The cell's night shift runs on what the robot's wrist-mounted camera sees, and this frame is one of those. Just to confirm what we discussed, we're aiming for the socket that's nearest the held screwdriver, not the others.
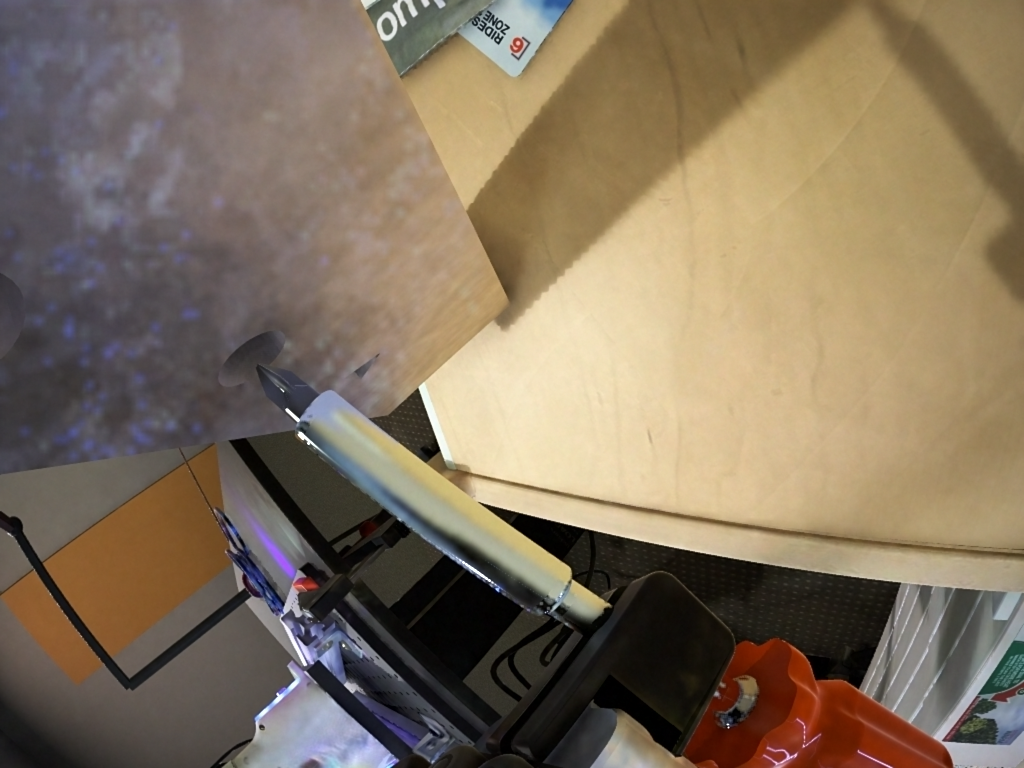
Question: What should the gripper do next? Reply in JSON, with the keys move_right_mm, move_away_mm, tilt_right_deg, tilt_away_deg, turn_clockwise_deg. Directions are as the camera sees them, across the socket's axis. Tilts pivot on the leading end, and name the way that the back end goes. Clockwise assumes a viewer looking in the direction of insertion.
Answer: {"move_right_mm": -0.2, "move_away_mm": 0.3, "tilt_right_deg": -12, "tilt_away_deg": 2, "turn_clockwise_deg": 0}
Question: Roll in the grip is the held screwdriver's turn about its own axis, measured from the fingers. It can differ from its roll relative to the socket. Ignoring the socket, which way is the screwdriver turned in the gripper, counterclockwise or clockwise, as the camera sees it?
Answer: It's turned clockwise in the gripper.
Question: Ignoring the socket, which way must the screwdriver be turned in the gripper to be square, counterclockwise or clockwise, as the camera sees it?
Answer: It must be turned counterclockwise in the gripper.
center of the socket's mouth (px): (252, 359)
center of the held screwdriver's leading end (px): (258, 365)
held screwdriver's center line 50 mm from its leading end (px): (502, 557)
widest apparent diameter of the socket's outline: 81 px
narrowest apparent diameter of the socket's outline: 33 px
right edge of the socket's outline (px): (284, 335)
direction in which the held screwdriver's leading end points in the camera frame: [-0.80, -0.60, 0.00]
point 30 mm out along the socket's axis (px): (362, 503)
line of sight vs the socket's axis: 66°
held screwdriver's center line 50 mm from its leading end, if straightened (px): (457, 606)
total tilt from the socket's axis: 12°
